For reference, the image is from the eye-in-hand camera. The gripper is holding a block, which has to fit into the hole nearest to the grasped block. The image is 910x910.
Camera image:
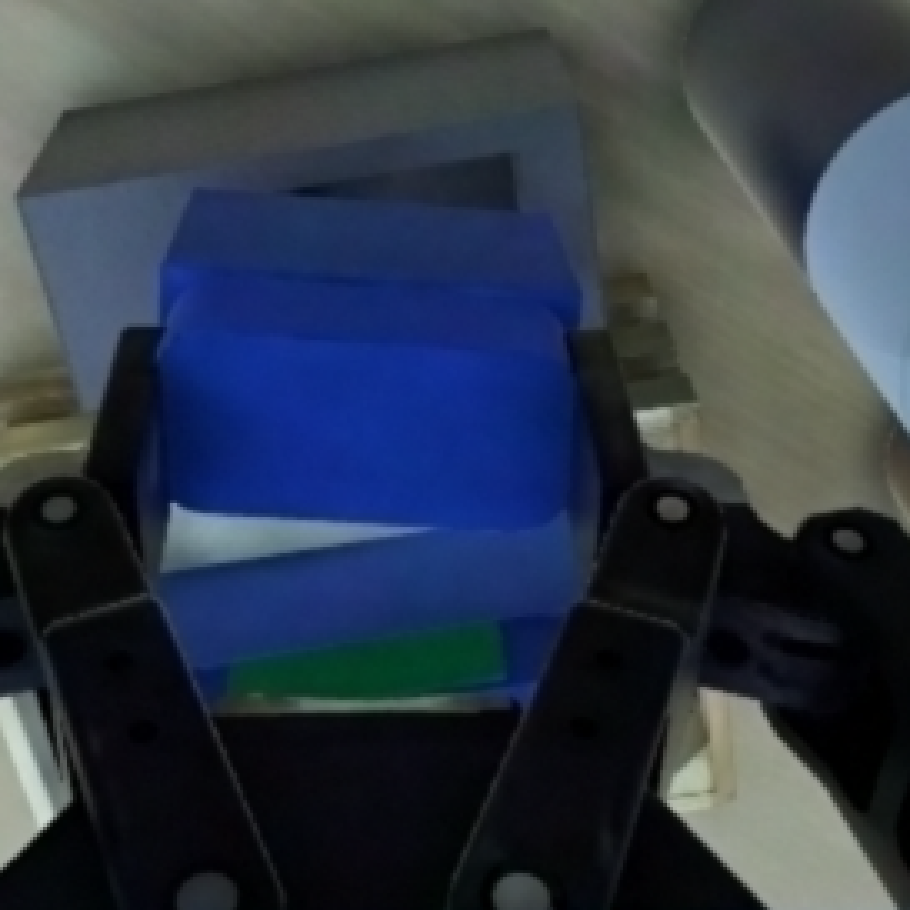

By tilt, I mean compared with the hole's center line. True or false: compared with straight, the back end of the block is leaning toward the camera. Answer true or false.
true
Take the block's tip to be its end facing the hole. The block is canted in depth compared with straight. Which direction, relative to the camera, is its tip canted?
Away from the camera
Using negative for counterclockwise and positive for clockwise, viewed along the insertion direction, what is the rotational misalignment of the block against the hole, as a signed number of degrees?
+15°
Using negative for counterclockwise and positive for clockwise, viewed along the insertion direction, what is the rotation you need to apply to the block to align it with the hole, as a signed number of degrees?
-15°
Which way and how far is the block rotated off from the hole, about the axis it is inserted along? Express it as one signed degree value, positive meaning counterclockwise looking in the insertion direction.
-15°
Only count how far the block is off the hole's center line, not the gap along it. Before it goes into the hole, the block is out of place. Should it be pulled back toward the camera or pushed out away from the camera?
Pushed out
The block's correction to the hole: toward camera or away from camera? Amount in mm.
Away from camera, 5.2 mm.
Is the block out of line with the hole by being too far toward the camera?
Yes
